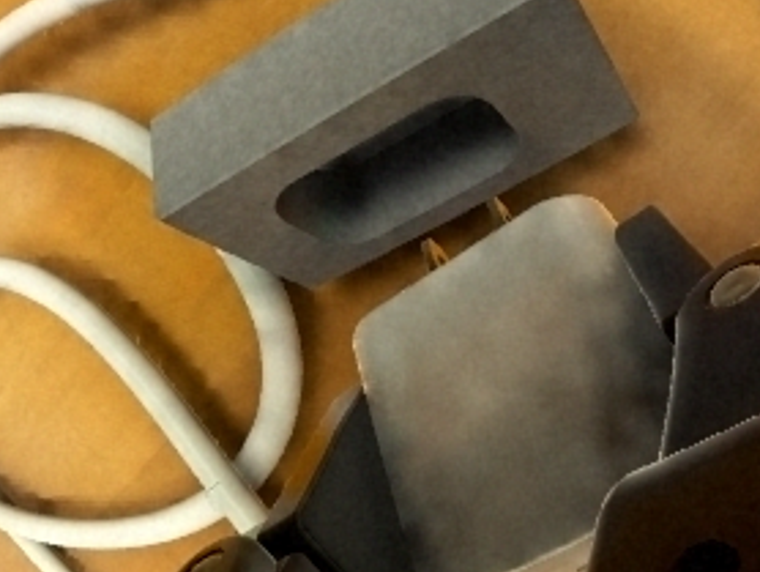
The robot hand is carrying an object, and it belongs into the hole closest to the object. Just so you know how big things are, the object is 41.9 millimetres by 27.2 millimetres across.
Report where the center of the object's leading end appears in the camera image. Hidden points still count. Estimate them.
(463, 224)
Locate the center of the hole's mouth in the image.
(399, 178)
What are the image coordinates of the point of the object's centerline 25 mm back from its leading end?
(515, 346)
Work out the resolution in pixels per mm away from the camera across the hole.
3.1
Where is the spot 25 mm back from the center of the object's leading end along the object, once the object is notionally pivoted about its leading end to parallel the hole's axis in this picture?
(513, 365)
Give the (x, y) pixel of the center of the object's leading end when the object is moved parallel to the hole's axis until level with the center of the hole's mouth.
(441, 161)
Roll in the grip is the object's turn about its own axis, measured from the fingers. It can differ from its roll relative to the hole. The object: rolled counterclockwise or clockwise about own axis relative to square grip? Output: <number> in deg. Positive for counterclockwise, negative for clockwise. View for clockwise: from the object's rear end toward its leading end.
0
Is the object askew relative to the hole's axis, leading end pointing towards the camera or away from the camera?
away
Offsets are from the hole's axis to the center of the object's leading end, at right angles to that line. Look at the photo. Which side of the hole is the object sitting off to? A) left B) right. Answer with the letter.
B
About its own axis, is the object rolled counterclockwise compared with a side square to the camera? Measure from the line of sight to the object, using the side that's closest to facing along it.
yes
